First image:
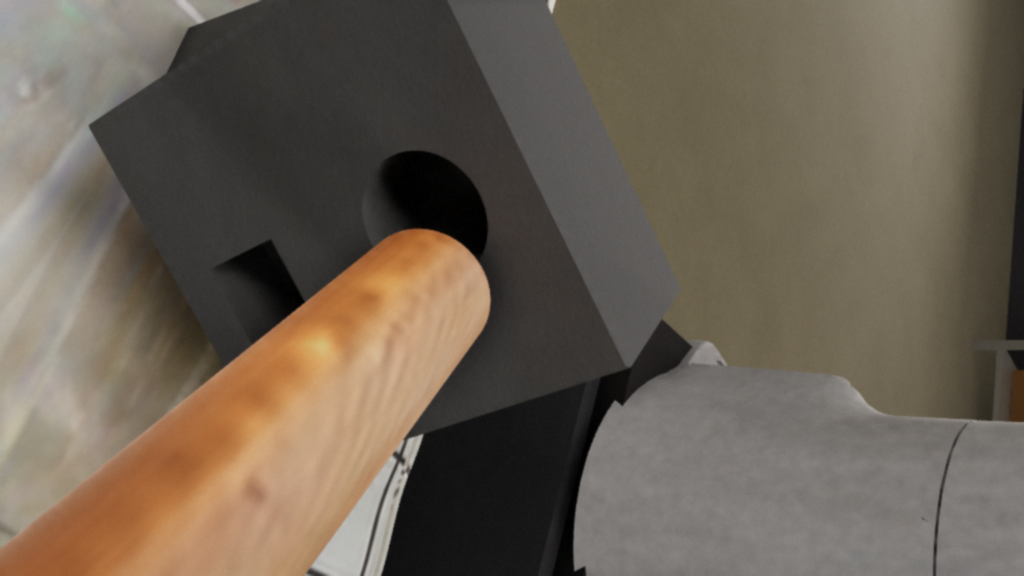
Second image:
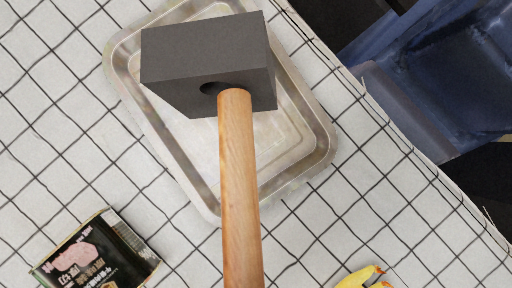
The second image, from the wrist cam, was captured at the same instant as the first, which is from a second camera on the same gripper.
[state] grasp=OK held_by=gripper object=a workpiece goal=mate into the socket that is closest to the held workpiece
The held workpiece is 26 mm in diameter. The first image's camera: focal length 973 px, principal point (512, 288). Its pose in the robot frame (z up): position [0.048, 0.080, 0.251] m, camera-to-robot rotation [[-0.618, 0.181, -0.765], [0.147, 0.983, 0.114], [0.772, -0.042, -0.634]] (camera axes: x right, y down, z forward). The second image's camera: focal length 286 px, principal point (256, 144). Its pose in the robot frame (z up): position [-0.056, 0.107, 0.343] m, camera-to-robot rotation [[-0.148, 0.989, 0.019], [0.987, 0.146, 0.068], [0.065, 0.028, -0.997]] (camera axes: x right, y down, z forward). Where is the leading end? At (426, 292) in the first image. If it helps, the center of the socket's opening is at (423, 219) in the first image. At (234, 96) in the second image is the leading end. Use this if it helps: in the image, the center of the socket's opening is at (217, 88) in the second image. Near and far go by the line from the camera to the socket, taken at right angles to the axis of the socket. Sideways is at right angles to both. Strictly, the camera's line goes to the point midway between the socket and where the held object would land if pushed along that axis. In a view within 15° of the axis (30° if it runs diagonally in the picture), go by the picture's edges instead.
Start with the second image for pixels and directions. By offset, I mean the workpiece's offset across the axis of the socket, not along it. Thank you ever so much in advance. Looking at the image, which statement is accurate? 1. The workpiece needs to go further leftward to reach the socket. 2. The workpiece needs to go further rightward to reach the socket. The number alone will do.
1

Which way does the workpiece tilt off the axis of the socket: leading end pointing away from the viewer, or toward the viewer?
away

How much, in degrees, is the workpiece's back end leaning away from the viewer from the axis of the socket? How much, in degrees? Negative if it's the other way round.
-9
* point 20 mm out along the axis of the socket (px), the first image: (372, 251)
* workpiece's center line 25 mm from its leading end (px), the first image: (380, 341)
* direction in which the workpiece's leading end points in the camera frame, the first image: [0.24, -0.33, 0.91]
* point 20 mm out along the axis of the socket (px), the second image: (218, 113)
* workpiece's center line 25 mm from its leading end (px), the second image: (235, 125)
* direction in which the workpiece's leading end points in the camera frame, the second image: [-0.07, -0.93, 0.35]
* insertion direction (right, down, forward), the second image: [-0.06, -0.98, 0.21]
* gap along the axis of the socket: 6.6 mm
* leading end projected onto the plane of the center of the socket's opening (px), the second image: (233, 88)
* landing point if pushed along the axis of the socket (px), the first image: (441, 280)
